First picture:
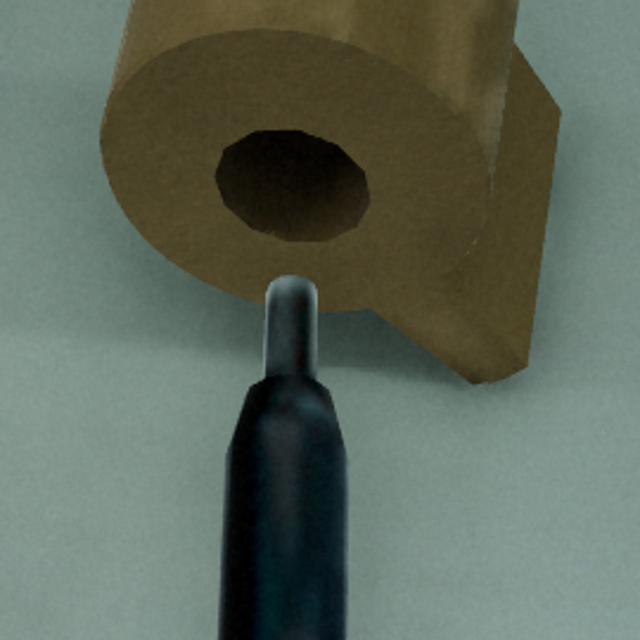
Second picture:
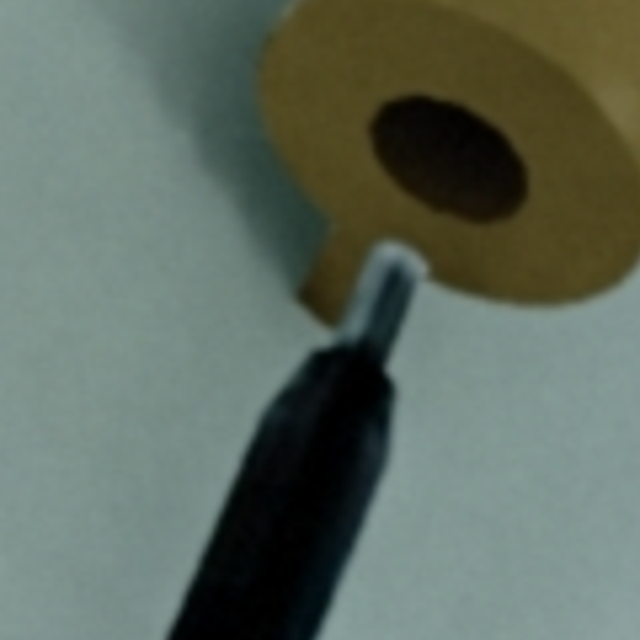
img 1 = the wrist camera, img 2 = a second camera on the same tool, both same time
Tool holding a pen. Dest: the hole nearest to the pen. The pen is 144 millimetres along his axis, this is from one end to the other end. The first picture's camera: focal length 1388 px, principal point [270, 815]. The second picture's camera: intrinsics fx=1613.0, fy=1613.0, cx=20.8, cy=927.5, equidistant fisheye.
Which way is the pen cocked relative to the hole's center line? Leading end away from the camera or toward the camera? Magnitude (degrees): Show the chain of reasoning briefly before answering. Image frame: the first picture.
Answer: If it were straight, the pen would be seen about 54° from end-on
It's seen about 50° from end-on
Its back end leans 54 - 50 = 4° toward the camera, so its leading end points away from the camera
Final answer: 4° away

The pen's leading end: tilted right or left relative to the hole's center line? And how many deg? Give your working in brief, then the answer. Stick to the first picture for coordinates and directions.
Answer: Leading end at [292, 292]
20 mm back along its center line: [286, 486]
If it were straight, that would be at [254, 490]
The difference has a component of 30.3 px right
At about 11.78 px/mm, that's 30.3 / 11.78 = 2.6 mm
Its back end leans asin(2.6 / 20) = 7° that way, so its leading end points left
Final answer: 7° left
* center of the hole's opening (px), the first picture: [292, 188]
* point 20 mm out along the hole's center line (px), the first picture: [255, 378]
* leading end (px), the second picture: [397, 259]
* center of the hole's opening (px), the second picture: [448, 161]
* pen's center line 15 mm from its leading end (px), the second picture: [335, 412]
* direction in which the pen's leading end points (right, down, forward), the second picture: [0.39, -0.92, 0.07]
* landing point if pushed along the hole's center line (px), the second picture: [448, 175]
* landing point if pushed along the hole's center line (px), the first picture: [310, 196]

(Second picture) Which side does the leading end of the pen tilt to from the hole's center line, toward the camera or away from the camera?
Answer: toward

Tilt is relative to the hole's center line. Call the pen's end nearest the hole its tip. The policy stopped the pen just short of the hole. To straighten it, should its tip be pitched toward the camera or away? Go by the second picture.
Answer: Its tip should be pitched away from the camera.

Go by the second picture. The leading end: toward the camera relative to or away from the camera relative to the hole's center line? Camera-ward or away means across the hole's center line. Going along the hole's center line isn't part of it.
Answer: away
